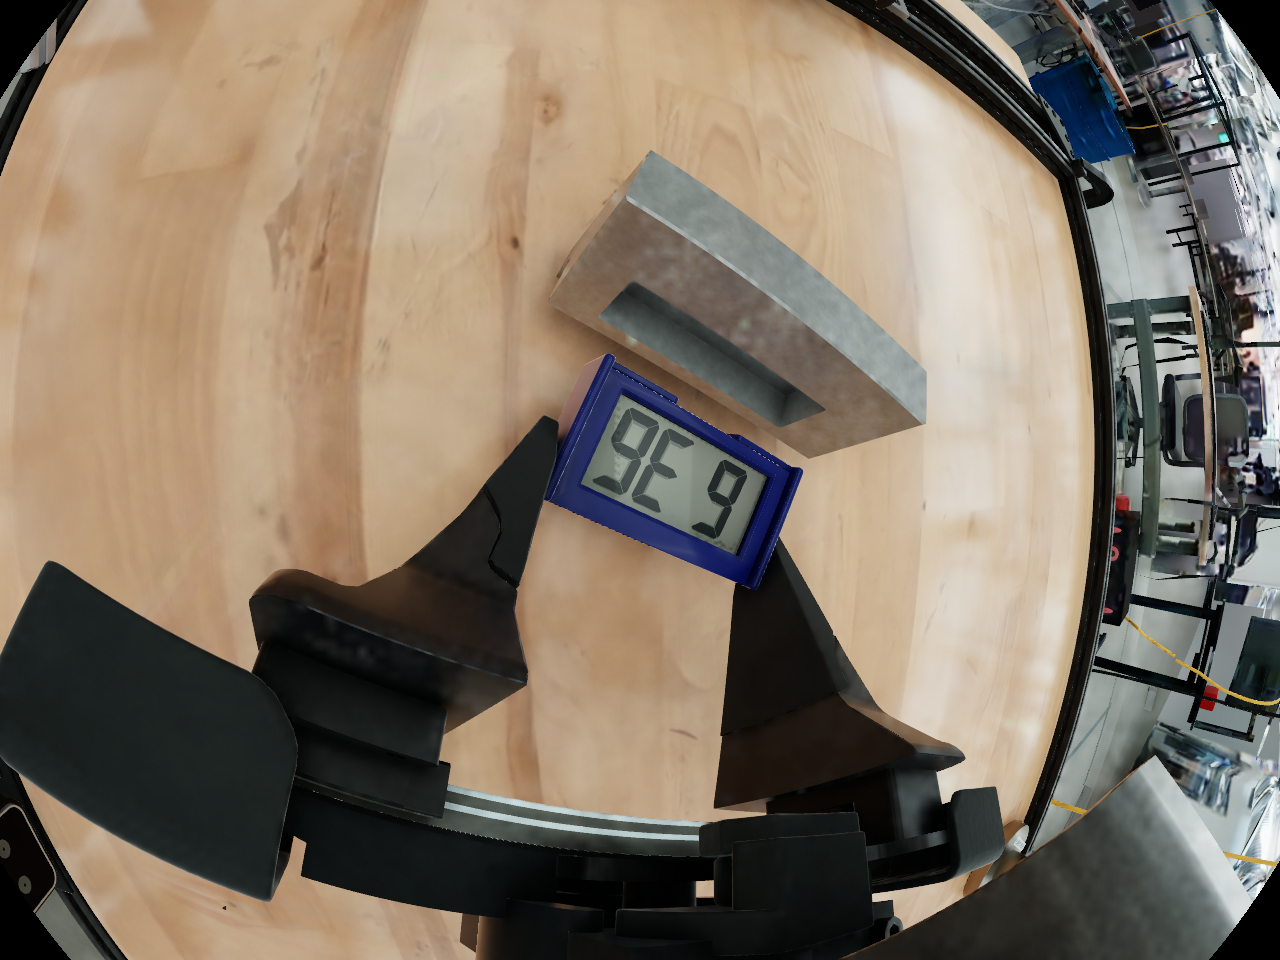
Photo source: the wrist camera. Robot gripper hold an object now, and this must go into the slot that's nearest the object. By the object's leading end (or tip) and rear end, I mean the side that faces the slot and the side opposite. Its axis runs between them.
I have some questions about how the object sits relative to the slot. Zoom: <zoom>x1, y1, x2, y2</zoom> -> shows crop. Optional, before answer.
<zoom>560, 200, 1000, 640</zoom>
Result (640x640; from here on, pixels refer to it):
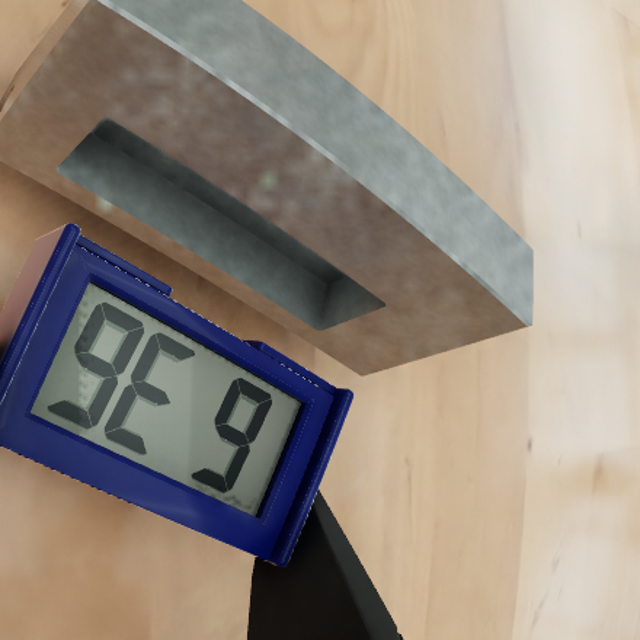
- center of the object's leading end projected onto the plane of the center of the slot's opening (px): [225, 241]
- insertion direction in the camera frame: [0.29, -0.89, 0.34]
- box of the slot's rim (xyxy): [54, 116, 388, 331]
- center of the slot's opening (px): [229, 237]
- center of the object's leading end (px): [204, 316]
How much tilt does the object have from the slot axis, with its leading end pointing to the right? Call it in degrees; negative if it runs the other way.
7.1
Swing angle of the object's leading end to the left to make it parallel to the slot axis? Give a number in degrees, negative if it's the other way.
7.1
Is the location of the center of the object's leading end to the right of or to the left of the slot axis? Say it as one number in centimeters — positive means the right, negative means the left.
0.0
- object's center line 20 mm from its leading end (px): [159, 422]
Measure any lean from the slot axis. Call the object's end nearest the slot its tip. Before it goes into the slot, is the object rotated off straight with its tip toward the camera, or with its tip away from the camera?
It's rotated with its tip toward the camera.
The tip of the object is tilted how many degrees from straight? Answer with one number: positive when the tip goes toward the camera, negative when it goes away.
+13.4°
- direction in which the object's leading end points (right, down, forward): [0.40, -0.91, 0.11]
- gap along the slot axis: 1.6 cm
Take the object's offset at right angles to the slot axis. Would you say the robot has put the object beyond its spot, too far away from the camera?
Yes
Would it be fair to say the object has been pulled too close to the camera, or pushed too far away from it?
pushed
